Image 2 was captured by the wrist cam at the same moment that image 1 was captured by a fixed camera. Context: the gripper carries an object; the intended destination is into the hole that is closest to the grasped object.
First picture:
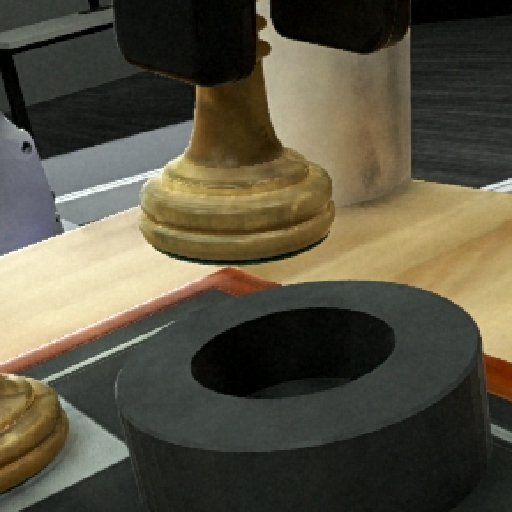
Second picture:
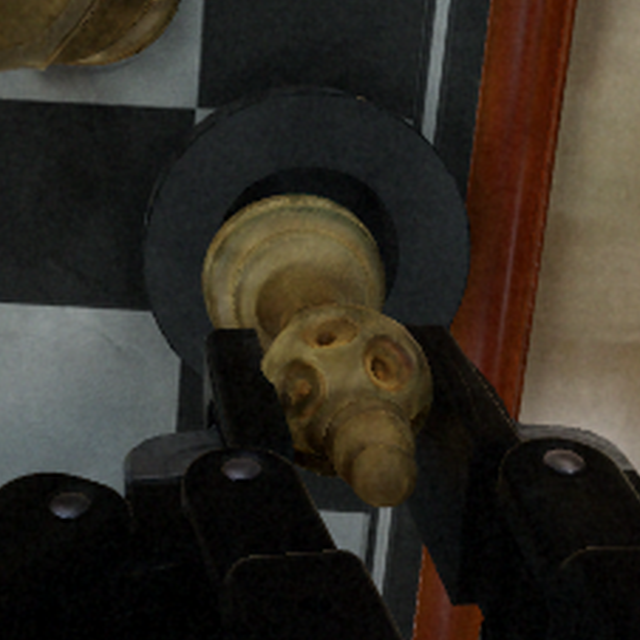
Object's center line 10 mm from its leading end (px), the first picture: (233, 166)
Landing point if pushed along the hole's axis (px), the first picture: (261, 361)
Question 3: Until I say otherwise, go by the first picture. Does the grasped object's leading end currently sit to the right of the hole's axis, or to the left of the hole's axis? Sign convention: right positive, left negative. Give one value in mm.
-5.0
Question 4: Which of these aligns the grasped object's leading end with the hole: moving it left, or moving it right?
Right
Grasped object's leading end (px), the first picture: (236, 230)
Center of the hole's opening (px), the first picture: (291, 350)
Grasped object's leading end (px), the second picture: (288, 277)
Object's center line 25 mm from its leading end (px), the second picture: (317, 337)
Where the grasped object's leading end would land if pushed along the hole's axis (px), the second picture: (276, 251)
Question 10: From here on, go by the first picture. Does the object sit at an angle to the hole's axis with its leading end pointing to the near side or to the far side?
Far side
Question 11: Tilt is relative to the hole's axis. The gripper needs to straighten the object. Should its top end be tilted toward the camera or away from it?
away
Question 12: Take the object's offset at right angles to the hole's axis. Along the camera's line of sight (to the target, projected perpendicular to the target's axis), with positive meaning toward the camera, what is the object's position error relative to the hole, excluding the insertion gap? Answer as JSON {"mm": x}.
{"mm": 1.9}
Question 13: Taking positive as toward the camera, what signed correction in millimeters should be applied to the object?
-1.9 mm
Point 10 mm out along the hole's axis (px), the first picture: (281, 293)
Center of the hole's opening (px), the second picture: (306, 258)
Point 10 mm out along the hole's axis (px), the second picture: (312, 270)
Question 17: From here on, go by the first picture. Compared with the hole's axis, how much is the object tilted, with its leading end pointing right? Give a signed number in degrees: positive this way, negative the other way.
-8
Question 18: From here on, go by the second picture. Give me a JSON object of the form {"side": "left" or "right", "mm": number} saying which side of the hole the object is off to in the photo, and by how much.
{"side": "left", "mm": 5.2}
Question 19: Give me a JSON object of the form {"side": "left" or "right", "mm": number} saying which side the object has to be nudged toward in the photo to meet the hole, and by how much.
{"side": "right", "mm": 5.2}
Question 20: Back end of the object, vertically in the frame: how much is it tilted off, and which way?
8°, down
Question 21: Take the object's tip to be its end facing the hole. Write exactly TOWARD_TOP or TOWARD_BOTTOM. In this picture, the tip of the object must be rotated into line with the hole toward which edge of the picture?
TOWARD_BOTTOM
